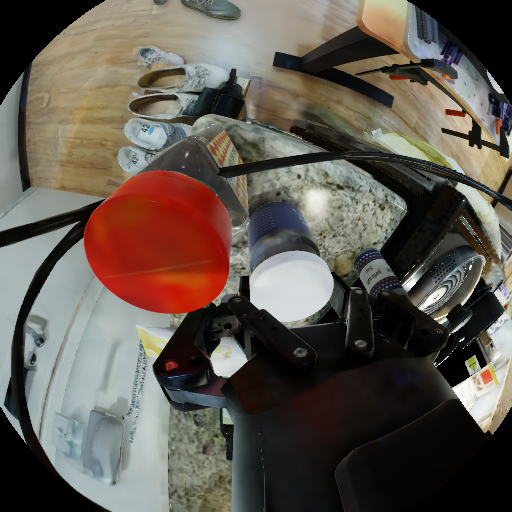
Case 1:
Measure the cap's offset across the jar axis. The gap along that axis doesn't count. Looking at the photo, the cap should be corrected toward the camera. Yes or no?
No
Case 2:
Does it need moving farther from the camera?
Yes.
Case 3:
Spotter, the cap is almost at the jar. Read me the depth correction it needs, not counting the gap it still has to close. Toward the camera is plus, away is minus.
-3.6 mm
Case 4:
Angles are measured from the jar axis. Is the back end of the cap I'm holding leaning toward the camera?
Yes.
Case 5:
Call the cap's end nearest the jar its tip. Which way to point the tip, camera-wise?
Toward the camera.
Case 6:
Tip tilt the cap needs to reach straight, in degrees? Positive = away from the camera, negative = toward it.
-7°
